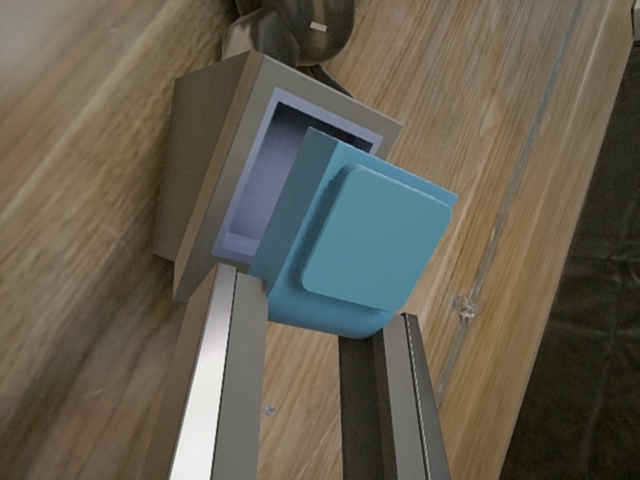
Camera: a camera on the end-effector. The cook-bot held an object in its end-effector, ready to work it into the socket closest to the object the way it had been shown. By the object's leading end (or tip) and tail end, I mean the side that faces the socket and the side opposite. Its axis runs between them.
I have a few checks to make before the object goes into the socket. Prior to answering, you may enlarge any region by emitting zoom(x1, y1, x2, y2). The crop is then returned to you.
zoom(40, 10, 430, 400)
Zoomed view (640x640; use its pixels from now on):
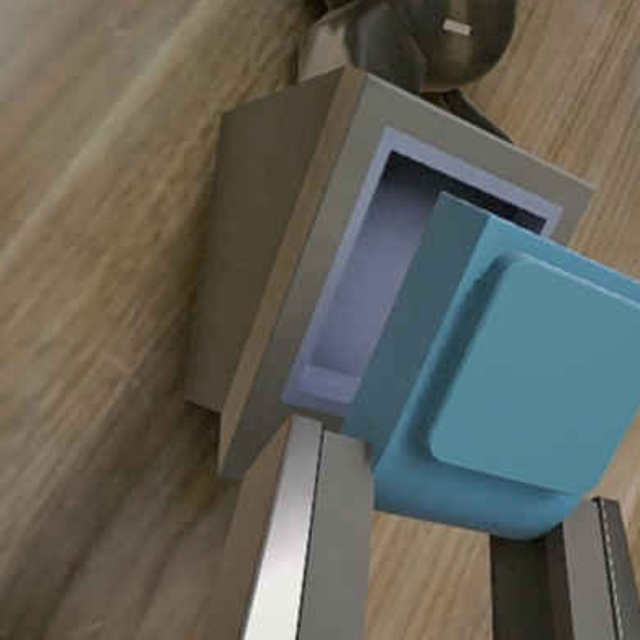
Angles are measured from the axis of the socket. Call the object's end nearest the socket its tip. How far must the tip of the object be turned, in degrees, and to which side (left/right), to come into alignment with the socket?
2 degrees, right
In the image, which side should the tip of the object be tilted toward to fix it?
Right
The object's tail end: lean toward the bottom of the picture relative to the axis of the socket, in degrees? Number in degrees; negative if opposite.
-4
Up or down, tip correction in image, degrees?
Up 4°
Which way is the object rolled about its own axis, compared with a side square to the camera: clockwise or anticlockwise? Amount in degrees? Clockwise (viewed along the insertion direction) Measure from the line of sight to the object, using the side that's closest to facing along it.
28 deg anticlockwise
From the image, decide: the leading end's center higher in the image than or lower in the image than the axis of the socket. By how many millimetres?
0 mm
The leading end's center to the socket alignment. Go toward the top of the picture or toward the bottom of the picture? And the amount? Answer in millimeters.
0 mm
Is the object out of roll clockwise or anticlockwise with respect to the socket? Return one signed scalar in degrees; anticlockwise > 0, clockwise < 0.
-1
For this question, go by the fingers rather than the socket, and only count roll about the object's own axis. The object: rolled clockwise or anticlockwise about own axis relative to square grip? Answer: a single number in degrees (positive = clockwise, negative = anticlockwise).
-1
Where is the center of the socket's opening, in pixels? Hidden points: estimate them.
[421, 305]
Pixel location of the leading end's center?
[467, 374]
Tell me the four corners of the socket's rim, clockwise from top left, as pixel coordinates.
[391, 148], [547, 219], [444, 429], [295, 390]
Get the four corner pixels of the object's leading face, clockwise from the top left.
[440, 190], [613, 270], [488, 518], [318, 481]
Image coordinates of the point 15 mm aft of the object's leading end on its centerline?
[503, 416]
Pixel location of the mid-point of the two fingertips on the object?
[440, 493]
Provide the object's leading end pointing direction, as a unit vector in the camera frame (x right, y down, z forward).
[-0.32, -0.39, 0.87]
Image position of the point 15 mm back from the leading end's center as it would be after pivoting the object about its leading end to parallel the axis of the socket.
[499, 423]
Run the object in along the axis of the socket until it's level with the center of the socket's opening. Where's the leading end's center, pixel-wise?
[421, 303]
